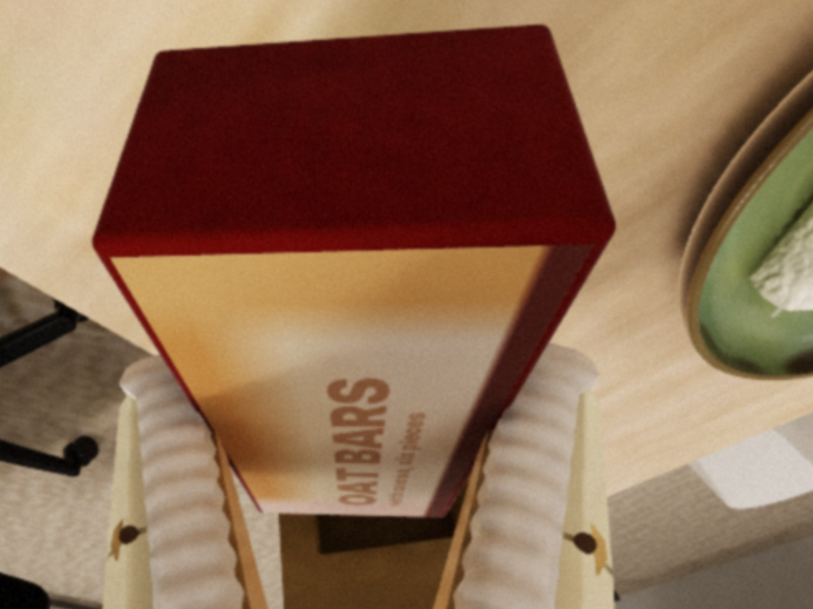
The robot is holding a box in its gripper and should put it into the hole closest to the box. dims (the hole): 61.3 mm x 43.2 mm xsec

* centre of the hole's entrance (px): (389, 492)
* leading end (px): (350, 454)
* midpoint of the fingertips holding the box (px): (348, 374)
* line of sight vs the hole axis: 31°
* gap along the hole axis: 31.9 mm
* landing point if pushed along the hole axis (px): (353, 502)
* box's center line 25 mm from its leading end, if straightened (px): (347, 407)

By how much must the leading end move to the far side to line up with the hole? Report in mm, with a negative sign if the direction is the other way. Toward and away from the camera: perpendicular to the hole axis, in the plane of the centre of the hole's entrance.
4.5

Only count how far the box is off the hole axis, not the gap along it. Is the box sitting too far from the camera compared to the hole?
No

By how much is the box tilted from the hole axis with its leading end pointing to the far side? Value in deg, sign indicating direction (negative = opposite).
13

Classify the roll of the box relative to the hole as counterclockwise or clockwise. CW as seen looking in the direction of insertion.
clockwise

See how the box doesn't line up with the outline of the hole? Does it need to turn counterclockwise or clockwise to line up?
counterclockwise

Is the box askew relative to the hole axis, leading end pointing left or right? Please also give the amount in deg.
left, 2°

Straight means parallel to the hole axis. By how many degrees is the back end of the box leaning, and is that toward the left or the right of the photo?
2°, toward the right.
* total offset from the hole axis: 14.5 mm
